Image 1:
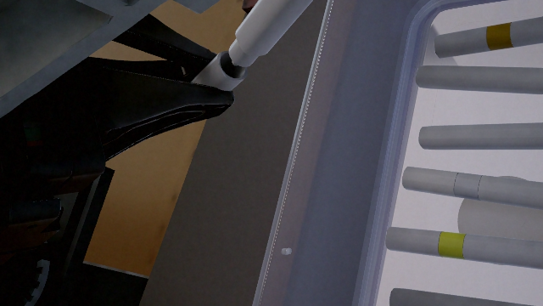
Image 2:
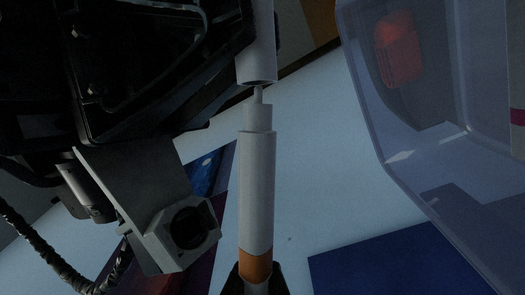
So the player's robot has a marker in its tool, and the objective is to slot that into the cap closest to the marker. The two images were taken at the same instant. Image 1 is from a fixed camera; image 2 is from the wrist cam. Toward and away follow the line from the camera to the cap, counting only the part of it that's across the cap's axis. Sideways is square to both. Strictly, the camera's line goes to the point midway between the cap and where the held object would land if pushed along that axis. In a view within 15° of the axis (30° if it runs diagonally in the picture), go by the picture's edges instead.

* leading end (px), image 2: (258, 85)
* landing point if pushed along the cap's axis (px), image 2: (258, 82)

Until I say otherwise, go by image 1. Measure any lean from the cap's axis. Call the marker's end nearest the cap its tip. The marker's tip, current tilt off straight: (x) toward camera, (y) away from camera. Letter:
y

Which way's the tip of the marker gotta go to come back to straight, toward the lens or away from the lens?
Toward
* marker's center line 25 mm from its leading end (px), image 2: (257, 156)
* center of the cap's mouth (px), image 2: (257, 82)
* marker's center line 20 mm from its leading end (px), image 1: (257, 34)
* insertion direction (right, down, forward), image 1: [-0.55, 0.35, 0.76]
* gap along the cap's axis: 0.8 mm
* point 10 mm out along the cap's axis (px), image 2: (260, 112)
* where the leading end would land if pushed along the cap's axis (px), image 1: (233, 64)
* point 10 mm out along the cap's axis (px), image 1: (246, 52)
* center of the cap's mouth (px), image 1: (232, 65)
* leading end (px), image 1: (234, 63)

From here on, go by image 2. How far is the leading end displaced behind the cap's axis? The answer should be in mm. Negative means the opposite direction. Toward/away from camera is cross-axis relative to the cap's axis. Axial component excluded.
-0.3
